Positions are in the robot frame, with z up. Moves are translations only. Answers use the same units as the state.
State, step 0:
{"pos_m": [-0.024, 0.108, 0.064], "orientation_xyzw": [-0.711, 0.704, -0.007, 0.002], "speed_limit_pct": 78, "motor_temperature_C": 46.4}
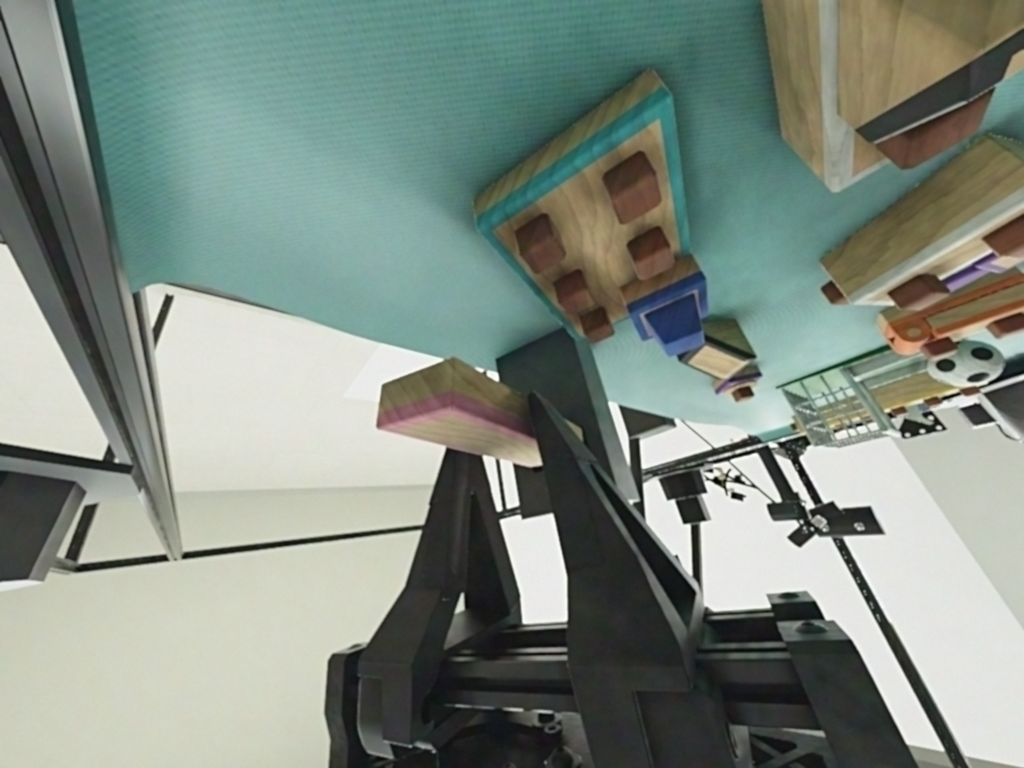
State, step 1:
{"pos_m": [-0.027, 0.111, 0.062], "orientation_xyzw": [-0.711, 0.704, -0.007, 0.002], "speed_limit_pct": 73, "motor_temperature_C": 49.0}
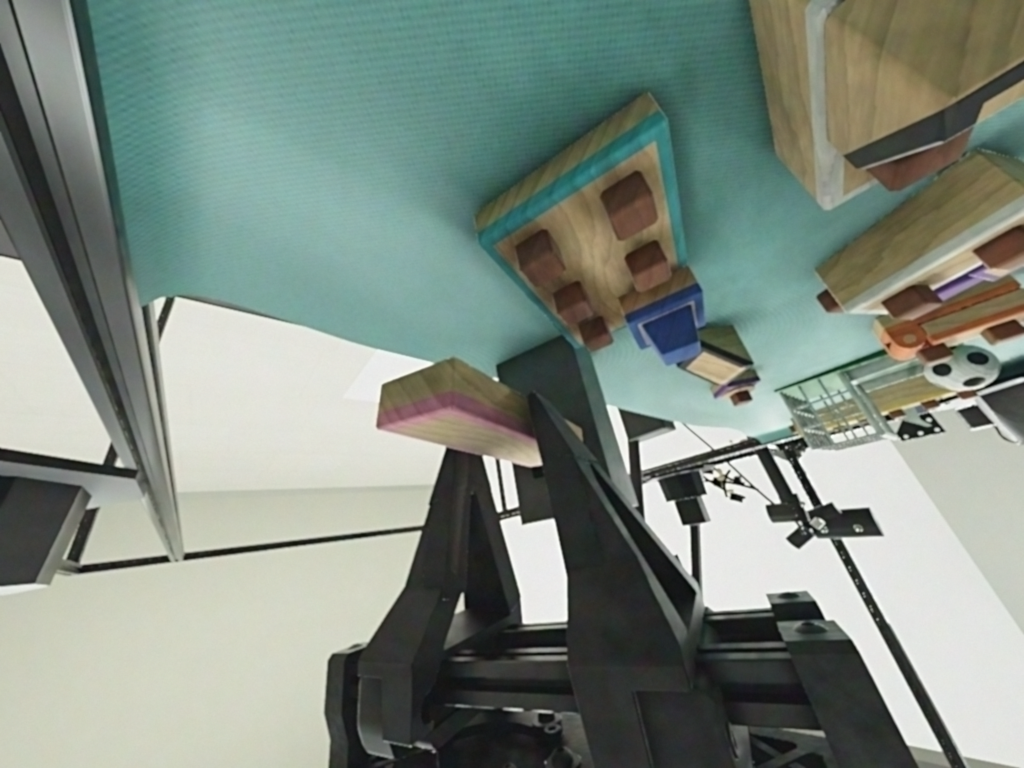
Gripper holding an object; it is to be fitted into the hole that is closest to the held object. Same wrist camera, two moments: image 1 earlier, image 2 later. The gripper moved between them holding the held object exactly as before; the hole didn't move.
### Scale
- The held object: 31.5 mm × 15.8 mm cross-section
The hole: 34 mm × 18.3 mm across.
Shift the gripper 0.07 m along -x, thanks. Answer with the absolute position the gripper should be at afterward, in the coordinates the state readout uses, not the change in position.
[-0.097, 0.111, 0.062]
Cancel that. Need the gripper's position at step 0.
[-0.024, 0.108, 0.064]
